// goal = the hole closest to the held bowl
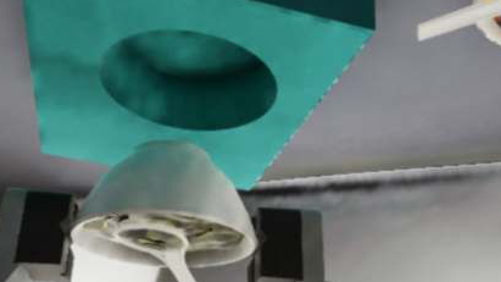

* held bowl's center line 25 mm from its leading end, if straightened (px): (156, 257)
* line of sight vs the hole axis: 58°
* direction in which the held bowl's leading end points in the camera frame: [0.03, -0.92, 0.40]

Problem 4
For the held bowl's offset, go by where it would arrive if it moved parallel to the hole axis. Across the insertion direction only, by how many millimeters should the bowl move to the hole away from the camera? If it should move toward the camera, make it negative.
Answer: -10 mm

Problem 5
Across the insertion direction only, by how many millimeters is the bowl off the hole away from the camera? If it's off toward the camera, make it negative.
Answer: +10 mm
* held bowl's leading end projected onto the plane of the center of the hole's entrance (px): (178, 108)
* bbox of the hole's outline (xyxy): [98, 29, 276, 130]
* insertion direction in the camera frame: [0.09, -0.91, 0.40]
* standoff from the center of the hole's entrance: 14 mm
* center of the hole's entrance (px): (188, 87)

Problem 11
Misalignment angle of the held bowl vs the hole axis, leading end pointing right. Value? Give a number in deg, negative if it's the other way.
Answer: -3
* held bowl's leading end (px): (170, 158)
